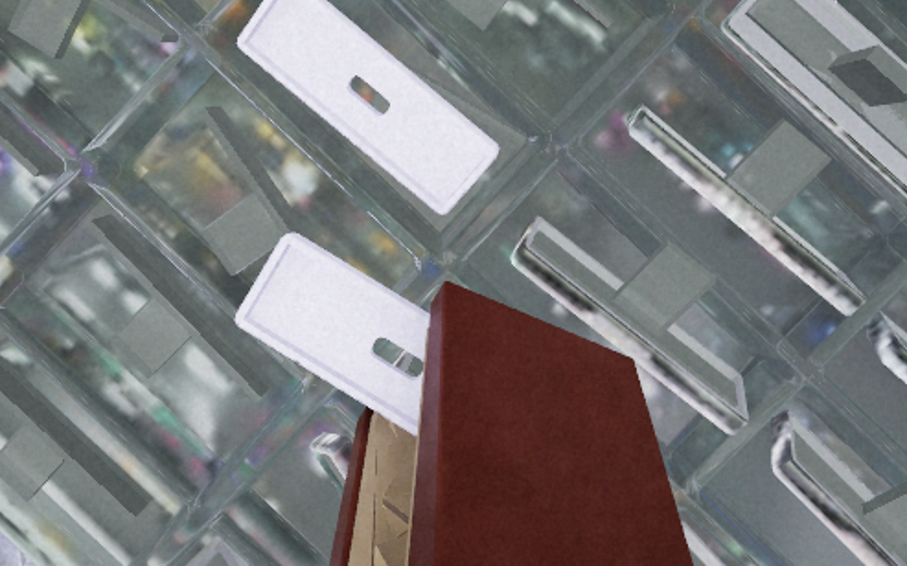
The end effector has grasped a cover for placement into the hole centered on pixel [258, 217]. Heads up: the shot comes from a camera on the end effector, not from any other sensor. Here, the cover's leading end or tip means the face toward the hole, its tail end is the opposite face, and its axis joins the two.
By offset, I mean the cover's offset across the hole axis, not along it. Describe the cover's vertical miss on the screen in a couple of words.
Too far down

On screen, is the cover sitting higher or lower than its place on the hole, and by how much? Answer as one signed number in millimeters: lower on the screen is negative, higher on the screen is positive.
-14.8 mm

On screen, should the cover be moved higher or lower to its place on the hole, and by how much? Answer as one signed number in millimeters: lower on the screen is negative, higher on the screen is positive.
+14.8 mm

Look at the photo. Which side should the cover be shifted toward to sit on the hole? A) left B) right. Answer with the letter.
A

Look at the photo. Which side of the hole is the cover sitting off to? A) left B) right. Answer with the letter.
B

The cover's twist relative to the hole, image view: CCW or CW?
CCW

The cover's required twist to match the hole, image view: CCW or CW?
CW

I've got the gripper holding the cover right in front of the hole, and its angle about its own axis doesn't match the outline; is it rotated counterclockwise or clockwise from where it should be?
It's rotated 12° counterclockwise from where it should be.
